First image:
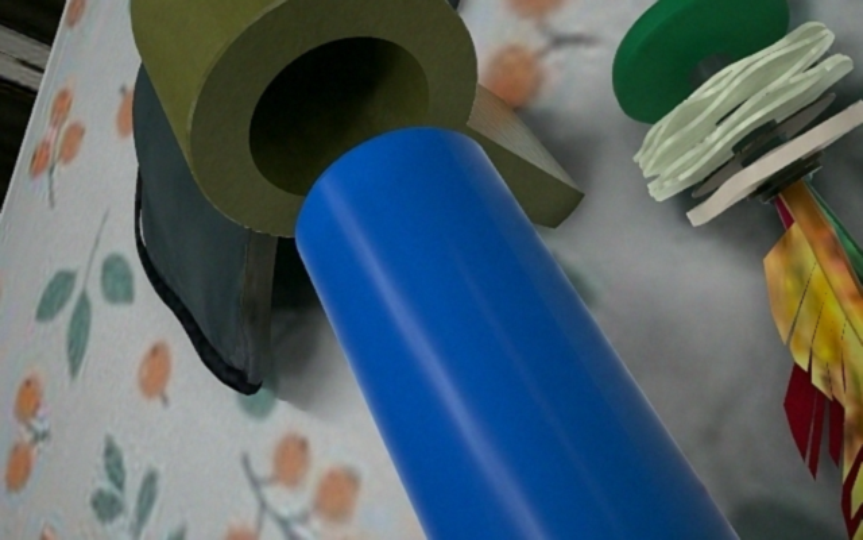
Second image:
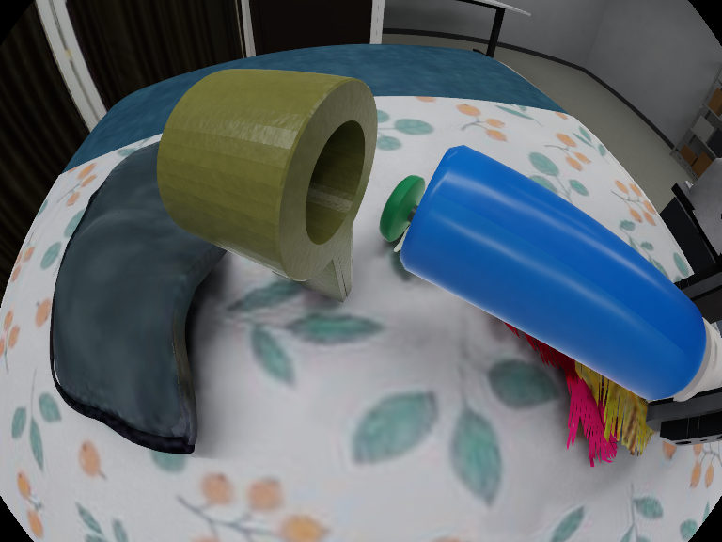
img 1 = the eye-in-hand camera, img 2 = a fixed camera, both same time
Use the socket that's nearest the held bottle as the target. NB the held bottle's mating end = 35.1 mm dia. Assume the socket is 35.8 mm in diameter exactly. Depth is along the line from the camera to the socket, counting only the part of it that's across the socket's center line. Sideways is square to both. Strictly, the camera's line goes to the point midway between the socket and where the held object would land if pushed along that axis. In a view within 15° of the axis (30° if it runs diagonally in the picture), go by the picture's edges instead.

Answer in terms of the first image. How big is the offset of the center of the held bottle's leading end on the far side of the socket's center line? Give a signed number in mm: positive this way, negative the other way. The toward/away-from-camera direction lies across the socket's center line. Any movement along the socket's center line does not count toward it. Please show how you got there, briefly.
The first image: leading end at (389, 197), socket at (342, 122)
The second image: leading end at (426, 203), socket at (339, 183)
Let g be the gap along the axis, d the offset away from the first image's camera, and s the offset to the right in the first image
s ≈ -0.3 mm
In the first image it looks 14.6 mm out along the axis: 0.68 g + 0.74 d = 14.6
In the second image it looks -2.1 mm across the axis (down is positive): 0.93 d - 0.36 s = -2.1
Solving: g = 24.1 mm, d = -2.4 mm
So: -2.4

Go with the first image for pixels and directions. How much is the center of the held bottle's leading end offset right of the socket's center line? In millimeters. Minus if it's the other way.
-0.3

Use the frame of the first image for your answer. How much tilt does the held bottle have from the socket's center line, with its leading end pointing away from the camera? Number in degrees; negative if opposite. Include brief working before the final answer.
If it were straight, the held bottle would be seen about 48° from end-on
It's seen about 53° from end-on
Its rear end leans 53 - 48 = 5° away from the camera, so its leading end points towards the camera
So: -5

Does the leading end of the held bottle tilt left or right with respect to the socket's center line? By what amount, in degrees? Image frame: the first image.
Right, 3 degrees
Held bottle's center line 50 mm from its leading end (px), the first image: (529, 453)
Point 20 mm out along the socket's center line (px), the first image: (385, 188)
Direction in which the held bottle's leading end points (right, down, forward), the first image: [-0.41, -0.75, 0.52]
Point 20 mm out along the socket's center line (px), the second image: (408, 206)
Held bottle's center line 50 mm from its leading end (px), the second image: (585, 291)
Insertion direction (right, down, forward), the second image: [-0.92, -0.36, 0.19]
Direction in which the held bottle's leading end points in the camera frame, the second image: [-0.87, -0.45, 0.18]
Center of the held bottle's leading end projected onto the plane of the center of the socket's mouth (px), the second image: (340, 175)
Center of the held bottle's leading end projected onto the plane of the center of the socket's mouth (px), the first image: (335, 114)
